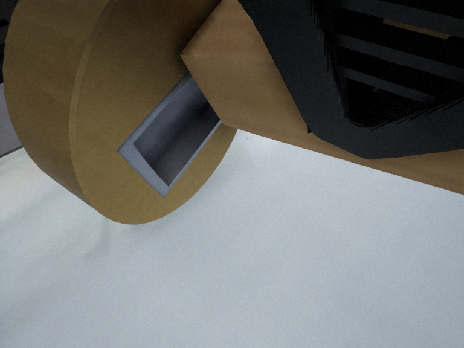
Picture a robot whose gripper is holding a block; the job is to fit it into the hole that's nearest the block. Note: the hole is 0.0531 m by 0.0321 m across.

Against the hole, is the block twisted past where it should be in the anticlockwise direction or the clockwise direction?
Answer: anticlockwise
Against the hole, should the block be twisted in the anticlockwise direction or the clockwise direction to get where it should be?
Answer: clockwise
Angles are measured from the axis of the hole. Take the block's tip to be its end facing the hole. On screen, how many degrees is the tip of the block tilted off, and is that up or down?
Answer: 9°, down
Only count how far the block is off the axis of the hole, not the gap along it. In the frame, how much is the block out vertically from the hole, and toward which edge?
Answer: 30 mm, toward the top edge
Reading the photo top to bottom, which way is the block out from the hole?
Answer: Toward the top
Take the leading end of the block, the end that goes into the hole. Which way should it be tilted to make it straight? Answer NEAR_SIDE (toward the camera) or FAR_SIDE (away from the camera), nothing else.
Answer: NEAR_SIDE
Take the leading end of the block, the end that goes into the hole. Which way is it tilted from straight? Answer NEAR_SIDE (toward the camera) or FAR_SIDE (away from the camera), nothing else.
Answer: FAR_SIDE
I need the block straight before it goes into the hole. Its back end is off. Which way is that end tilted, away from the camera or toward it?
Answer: Toward the camera.
